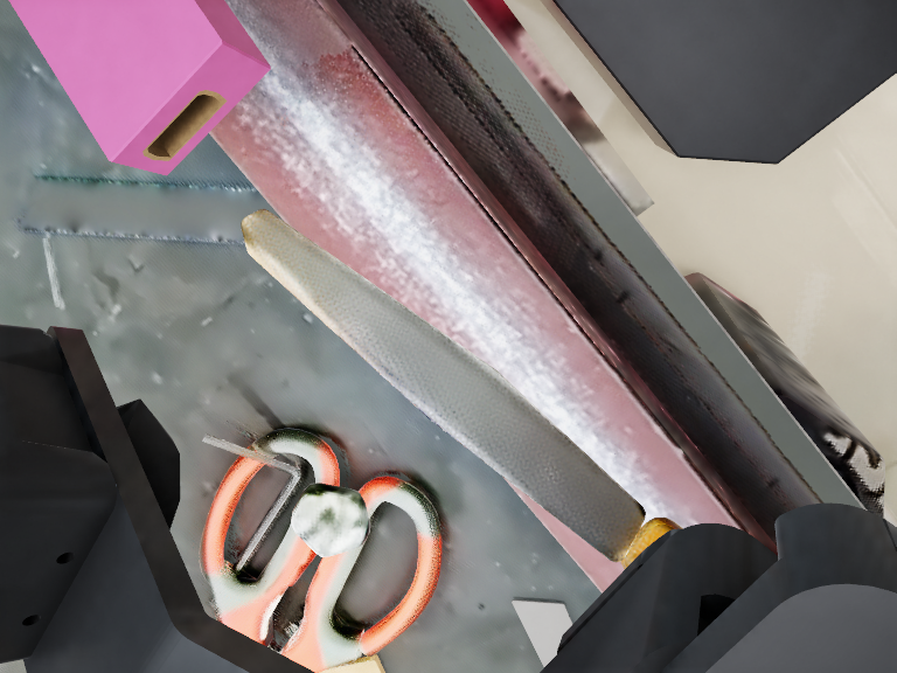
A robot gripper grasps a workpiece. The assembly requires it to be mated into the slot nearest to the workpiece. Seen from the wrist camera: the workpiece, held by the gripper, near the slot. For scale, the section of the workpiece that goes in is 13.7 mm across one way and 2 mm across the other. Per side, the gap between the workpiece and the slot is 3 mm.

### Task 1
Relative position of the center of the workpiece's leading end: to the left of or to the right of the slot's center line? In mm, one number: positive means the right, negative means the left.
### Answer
0
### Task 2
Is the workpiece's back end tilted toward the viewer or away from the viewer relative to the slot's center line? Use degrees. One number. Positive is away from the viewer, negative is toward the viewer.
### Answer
-1
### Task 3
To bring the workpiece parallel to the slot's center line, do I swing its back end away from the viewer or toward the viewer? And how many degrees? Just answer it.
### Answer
away, 1°
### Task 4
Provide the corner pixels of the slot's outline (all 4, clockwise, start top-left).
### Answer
(201, 91), (224, 101), (168, 159), (143, 152)
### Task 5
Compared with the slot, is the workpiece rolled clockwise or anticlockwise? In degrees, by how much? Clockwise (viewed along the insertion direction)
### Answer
clockwise, 10°
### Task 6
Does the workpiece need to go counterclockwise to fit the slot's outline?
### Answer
Yes
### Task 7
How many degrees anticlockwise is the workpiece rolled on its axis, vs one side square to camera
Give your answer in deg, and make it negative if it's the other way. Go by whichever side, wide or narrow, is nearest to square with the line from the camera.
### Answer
7
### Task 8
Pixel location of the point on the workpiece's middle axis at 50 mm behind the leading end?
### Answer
(417, 359)
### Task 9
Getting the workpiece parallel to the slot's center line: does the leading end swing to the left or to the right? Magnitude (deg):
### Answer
right, 16°
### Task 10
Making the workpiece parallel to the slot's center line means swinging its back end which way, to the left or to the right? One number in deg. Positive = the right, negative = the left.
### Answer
-16
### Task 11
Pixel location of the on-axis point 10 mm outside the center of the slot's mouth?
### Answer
(206, 160)
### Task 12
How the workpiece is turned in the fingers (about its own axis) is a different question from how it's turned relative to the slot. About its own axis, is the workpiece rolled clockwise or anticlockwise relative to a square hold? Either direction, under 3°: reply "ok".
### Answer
clockwise
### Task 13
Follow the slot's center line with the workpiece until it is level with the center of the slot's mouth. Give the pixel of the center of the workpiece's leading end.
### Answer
(188, 130)
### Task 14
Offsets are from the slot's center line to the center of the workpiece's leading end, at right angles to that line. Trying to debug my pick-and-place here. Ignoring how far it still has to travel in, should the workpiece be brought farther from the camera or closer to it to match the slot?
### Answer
Closer
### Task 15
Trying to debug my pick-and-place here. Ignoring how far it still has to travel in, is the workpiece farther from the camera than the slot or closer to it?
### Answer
Farther
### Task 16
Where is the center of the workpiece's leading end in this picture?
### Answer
(244, 216)
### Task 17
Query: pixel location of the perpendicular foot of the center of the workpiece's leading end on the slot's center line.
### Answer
(241, 213)
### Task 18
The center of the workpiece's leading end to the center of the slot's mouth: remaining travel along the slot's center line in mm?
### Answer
25 mm
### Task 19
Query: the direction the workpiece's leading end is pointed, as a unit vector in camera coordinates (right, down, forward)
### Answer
[-0.77, -0.62, 0.17]
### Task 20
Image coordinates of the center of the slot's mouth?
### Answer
(184, 126)
